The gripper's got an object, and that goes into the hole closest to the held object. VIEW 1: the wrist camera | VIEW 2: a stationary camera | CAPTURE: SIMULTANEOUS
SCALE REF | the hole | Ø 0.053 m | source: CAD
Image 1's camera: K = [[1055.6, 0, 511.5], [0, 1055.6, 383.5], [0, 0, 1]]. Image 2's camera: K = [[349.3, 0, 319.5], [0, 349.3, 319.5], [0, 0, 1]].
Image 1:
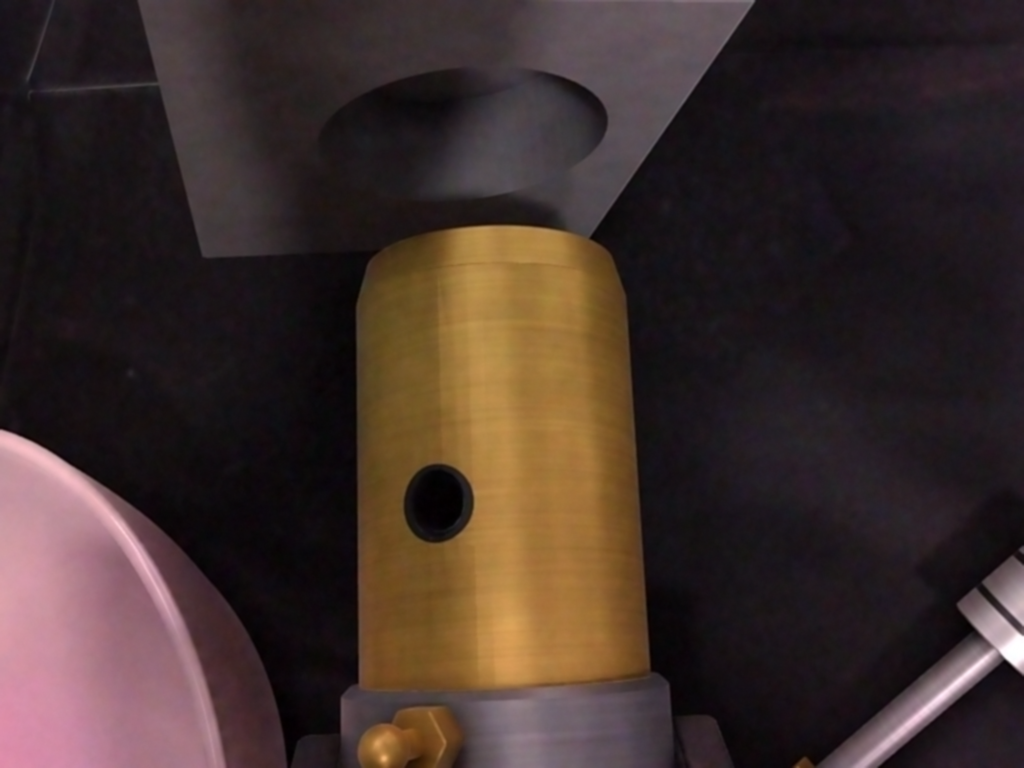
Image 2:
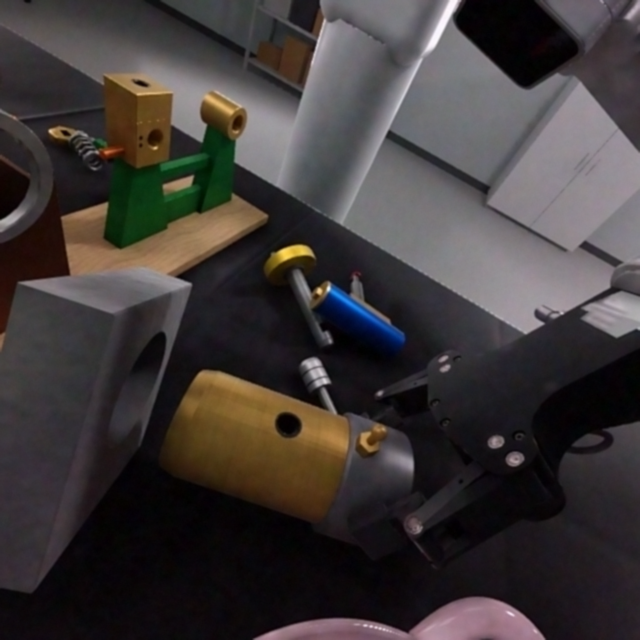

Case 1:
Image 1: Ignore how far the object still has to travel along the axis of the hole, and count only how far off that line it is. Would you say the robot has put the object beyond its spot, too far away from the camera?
Yes

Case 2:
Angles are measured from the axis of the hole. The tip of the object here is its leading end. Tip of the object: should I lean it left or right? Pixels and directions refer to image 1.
Left.

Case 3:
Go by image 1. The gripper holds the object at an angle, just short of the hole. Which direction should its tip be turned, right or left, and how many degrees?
Left, 4 degrees

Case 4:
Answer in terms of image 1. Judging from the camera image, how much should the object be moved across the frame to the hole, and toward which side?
2 mm toward the left
